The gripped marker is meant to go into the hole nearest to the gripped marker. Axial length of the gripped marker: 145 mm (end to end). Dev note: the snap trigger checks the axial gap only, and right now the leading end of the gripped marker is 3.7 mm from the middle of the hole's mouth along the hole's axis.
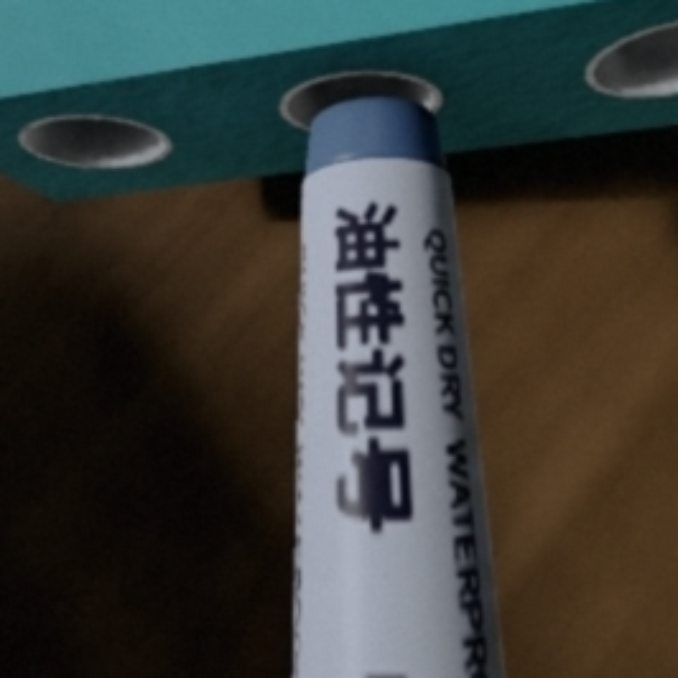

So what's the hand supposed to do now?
Shift the gripped marker 1.5 mm left and 3.7 mm to the far side. Then push it straight in.
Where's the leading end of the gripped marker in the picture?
(373, 120)
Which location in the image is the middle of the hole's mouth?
(360, 106)
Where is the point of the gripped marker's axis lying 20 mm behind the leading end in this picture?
(381, 291)
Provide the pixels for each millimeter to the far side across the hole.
3.3
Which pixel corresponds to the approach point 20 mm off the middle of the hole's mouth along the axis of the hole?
(367, 264)
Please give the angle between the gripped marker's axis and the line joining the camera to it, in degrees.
65
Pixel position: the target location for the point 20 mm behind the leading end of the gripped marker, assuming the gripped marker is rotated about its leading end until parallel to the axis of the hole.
(382, 291)
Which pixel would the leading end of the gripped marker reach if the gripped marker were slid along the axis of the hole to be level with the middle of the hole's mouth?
(371, 93)
